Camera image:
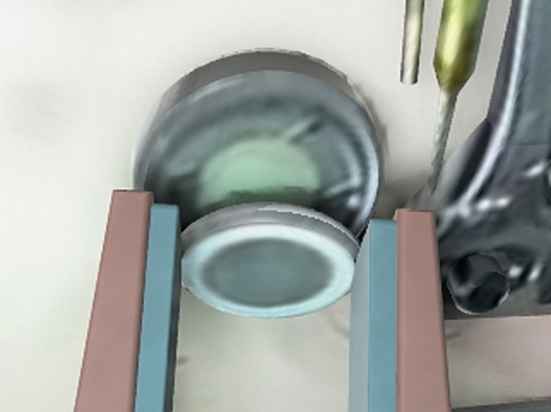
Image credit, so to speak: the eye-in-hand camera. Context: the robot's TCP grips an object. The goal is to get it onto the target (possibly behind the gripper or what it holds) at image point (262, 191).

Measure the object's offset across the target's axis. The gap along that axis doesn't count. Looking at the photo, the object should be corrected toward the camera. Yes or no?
Yes

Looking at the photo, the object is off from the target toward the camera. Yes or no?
No

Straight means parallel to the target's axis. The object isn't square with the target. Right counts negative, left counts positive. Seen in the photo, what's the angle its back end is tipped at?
13°

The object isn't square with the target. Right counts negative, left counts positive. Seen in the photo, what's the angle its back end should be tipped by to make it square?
-13°

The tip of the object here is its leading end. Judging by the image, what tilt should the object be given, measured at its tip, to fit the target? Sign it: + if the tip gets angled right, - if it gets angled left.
-13°

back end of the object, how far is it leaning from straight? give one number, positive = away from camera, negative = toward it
+14°

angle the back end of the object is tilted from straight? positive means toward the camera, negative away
-14°
